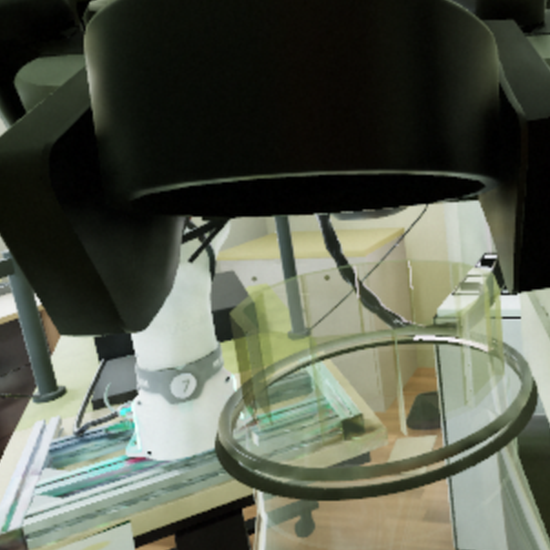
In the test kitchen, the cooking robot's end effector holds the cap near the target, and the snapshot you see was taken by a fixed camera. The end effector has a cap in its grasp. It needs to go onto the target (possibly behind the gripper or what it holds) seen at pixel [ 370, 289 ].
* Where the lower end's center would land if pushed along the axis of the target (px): (337, 316)
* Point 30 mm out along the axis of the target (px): (340, 44)
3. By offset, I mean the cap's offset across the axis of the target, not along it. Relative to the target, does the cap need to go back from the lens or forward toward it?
Back from the lens, 9.0 mm.
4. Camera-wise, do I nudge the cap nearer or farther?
farther
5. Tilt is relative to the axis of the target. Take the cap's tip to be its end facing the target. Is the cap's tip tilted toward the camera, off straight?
Yes.
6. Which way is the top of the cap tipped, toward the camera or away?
away
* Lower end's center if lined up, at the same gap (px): (357, 190)
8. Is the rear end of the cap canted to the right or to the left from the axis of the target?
Right
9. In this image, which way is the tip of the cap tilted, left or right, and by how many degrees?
Left, 3 degrees
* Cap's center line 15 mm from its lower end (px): (312, 61)
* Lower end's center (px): (322, 202)
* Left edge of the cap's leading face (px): (119, 212)
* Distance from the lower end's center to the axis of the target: 9.9 mm
